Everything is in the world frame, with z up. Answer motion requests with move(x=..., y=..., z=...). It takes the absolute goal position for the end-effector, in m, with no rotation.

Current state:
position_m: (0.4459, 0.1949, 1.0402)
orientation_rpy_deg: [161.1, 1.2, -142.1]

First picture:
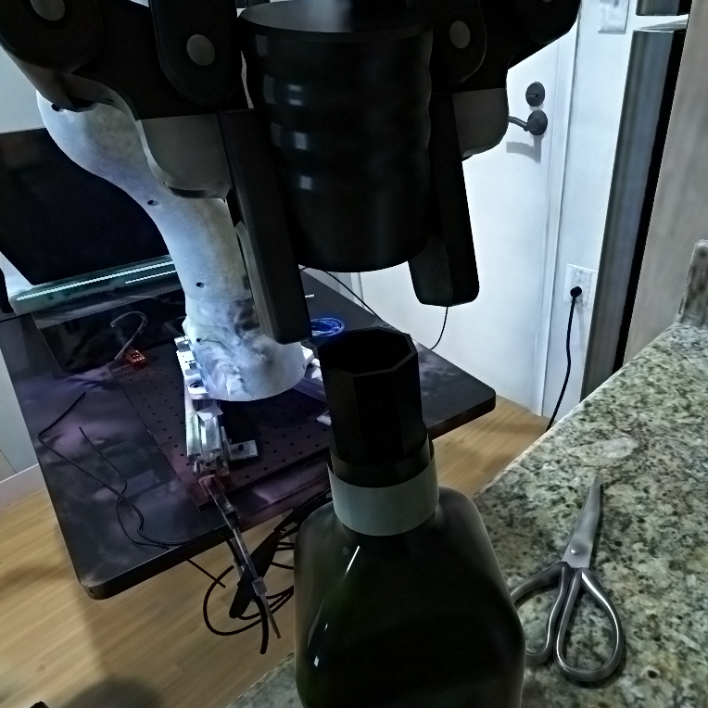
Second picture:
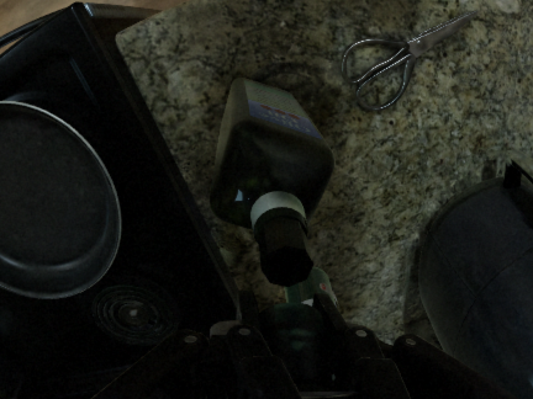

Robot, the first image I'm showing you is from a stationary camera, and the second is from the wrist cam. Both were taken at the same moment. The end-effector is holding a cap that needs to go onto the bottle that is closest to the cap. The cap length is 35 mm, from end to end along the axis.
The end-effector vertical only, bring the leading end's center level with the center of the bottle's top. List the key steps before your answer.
Now at (0.4459, 0.1949, 1.0402)
Move by (0.0000, 0.0000, -0.0302)
x: 0.4459 + 0.0000 = 0.4459
y: 0.1949 + 0.0000 = 0.1949
z: 1.0402 - 0.0302 = 1.0100
=> move(x=0.4459, y=0.1949, z=1.0100)
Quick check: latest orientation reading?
[161.1, 1.2, -142.1]
